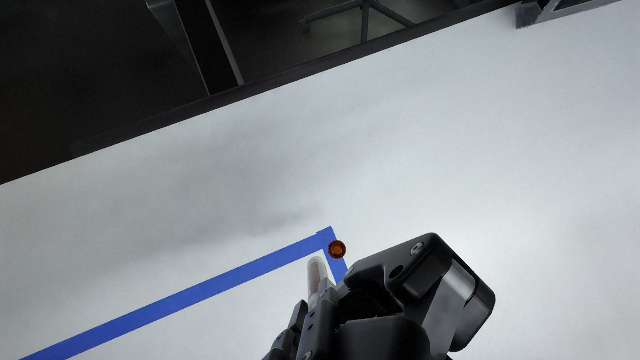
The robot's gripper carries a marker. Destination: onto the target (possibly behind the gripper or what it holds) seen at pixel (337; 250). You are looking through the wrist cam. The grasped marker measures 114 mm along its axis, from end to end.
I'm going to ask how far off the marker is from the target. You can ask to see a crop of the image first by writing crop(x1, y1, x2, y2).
crop(250, 210, 350, 310)
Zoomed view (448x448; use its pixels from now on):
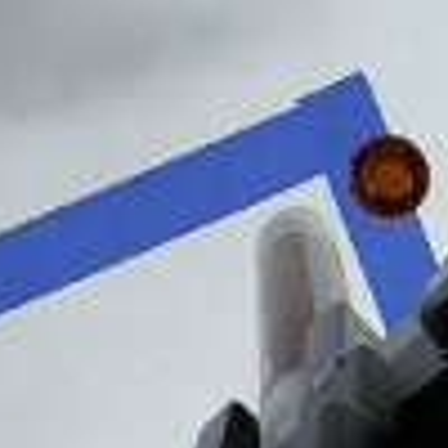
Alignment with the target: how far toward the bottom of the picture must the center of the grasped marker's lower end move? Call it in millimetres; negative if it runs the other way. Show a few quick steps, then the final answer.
Leading end at (296,247), target at (392,179)
Gap along the axis ≈ 7.2 mm
Pushed straight on, it lands at (295,241)
Its miss has a component of 60.8 px toward the bottom of the picture
Scale that way ≈ 4.61 px/mm
Offset = 60.8 / 4.61 = 13.2 mm
=> -13.2
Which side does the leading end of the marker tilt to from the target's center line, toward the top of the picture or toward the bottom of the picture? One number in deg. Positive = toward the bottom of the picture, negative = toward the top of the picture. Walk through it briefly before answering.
Leading end at (296,247)
30 mm back along its center line: (303,297)
If it were straight, that would be at (302,274)
The difference has a component of 22.6 px toward the bottom of the picture
At about 5.5 px/mm, that's 22.6 / 5.5 = 4.1 mm
Its back end leans asin(4.1 / 30) = 8° that way, so its leading end points toward the top of the picture
=> -8
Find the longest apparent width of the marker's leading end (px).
83 px
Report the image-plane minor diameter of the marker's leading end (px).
81 px
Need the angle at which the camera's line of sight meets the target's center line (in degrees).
9 deg
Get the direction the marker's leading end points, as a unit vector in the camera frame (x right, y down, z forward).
[-0.06, 0.02, 1.00]
